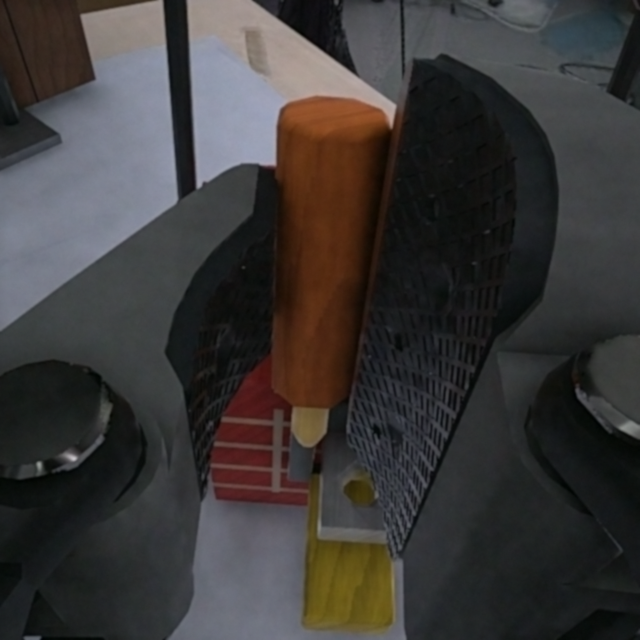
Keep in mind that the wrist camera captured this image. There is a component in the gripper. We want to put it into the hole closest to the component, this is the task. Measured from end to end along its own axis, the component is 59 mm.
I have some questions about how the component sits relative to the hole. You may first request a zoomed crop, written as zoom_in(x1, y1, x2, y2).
zoom_in(210, 310, 440, 540)
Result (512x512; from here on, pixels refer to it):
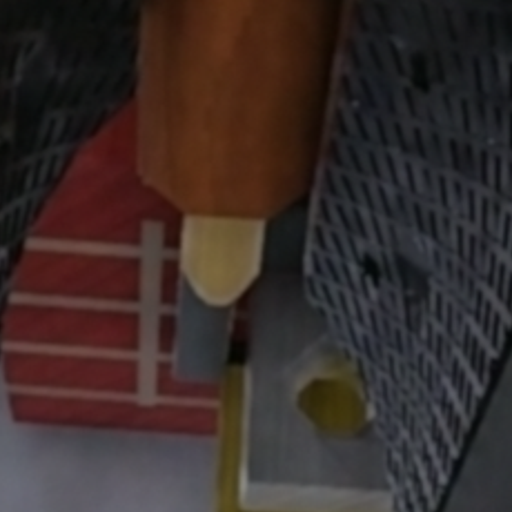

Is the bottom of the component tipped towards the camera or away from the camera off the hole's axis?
Towards

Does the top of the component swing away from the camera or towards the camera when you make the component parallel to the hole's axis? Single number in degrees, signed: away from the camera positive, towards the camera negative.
-11

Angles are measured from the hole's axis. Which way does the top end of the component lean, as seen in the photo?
Left

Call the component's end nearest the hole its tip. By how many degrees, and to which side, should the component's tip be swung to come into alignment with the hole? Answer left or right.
3 degrees, left

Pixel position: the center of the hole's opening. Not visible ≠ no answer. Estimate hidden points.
x=338, y=389

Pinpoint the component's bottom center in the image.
x=217, y=290

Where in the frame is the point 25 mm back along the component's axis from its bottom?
x=237, y=58

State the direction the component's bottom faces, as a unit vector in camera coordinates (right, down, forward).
[-0.07, 0.77, 0.63]

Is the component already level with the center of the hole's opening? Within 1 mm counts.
No

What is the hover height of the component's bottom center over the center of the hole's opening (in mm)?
15 mm

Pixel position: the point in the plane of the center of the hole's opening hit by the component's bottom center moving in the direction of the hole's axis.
x=208, y=365
